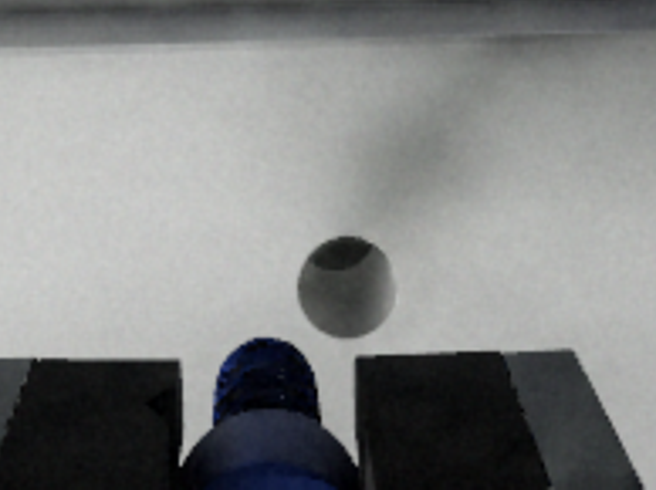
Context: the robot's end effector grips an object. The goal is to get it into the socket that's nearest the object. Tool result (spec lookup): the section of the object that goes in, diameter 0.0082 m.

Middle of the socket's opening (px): [347, 287]
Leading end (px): [265, 389]
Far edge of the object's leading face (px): [272, 445]
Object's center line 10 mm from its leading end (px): [267, 443]
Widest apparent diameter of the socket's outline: 101 px
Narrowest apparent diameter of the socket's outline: 97 px
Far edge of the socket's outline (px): [354, 338]
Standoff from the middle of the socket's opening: 12.7 mm
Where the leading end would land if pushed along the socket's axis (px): [261, 315]
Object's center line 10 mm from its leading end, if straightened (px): [269, 462]
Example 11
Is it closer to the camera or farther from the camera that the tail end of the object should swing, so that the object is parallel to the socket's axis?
Farther
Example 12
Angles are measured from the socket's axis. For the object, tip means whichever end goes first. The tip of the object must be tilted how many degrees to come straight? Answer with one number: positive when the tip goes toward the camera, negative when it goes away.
+7.4°
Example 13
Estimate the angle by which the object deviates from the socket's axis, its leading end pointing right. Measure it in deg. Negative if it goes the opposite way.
0.1
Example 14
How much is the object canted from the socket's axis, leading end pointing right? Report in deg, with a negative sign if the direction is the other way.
0.1
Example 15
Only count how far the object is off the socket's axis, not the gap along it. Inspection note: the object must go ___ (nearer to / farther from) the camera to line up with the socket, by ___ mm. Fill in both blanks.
Nearer to, 1.3 mm
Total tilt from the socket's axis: 7.4°
